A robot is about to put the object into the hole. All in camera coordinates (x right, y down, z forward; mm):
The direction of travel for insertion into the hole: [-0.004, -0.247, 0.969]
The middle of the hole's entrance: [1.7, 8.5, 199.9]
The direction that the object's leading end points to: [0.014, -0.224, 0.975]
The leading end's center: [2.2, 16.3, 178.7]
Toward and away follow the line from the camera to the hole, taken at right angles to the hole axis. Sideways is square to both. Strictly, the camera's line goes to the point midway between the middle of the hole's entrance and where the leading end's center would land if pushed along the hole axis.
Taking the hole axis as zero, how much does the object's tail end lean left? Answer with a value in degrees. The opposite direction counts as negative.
1
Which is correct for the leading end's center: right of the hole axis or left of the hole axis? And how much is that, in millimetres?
right, 0.3 mm
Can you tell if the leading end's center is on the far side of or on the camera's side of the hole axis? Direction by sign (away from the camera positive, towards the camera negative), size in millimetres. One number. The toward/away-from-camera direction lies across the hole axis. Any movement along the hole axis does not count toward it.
2.3
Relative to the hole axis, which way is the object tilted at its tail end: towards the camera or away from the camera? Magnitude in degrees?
towards, 1 degree
